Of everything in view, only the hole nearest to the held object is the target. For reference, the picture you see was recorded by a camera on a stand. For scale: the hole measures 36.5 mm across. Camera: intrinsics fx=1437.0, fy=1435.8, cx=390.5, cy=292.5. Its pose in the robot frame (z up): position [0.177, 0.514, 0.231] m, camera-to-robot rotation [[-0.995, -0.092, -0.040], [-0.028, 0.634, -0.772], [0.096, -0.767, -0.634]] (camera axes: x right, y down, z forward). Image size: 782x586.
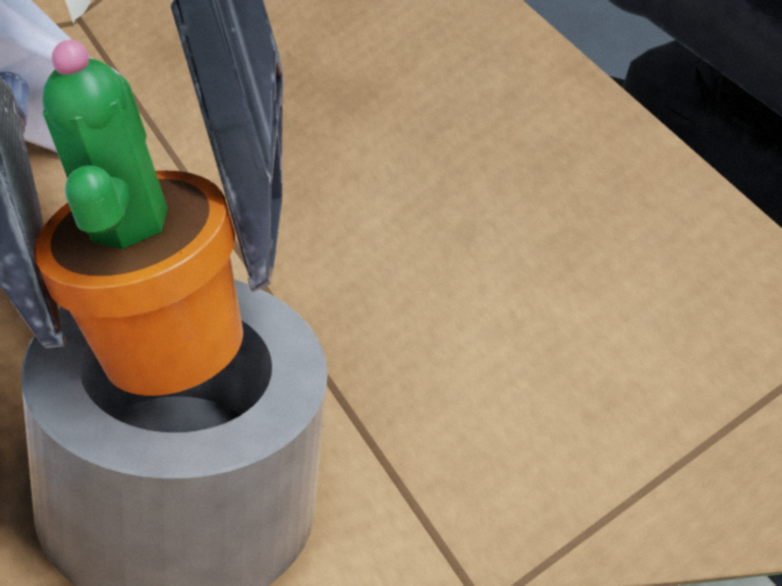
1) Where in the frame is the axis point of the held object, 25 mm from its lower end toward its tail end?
(136, 243)
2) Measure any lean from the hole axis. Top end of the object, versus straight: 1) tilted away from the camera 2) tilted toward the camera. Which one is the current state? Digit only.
1
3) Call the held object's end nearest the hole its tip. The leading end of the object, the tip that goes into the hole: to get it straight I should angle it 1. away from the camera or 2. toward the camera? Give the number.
1
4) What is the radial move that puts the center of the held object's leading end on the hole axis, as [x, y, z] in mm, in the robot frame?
[-0.6, 0.1, 0.0]
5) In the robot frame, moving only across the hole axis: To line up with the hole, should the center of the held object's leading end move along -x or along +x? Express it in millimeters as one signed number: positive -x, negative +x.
0.6
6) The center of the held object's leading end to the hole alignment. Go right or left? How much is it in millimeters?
0.6 mm right
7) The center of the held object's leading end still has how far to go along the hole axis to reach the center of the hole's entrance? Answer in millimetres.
4.2 mm
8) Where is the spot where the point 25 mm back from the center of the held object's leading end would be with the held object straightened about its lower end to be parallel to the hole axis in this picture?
(173, 244)
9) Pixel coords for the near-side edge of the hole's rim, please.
(176, 432)
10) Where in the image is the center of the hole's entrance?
(176, 364)
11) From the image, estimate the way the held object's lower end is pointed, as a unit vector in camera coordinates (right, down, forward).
[0.18, 0.77, 0.61]
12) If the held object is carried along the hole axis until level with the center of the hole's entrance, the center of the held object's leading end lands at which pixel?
(173, 364)
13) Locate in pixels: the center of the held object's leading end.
(173, 347)
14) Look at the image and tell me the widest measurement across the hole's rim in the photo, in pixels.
192
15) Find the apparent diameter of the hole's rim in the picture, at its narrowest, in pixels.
129
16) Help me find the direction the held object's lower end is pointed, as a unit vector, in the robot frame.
[-0.27, 0.02, -0.96]
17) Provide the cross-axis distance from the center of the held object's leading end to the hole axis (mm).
0.6
